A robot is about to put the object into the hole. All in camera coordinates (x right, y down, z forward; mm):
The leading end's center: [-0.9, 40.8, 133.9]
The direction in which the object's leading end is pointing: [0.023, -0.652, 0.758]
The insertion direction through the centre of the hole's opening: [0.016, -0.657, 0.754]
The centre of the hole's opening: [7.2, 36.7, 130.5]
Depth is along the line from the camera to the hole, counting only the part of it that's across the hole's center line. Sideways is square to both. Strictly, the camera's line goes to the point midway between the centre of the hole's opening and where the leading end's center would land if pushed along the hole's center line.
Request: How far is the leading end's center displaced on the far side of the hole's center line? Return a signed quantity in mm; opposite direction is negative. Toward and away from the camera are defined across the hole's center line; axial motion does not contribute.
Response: 5.2

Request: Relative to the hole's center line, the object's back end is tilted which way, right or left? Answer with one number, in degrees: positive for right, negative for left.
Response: 0

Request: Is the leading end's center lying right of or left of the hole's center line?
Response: left
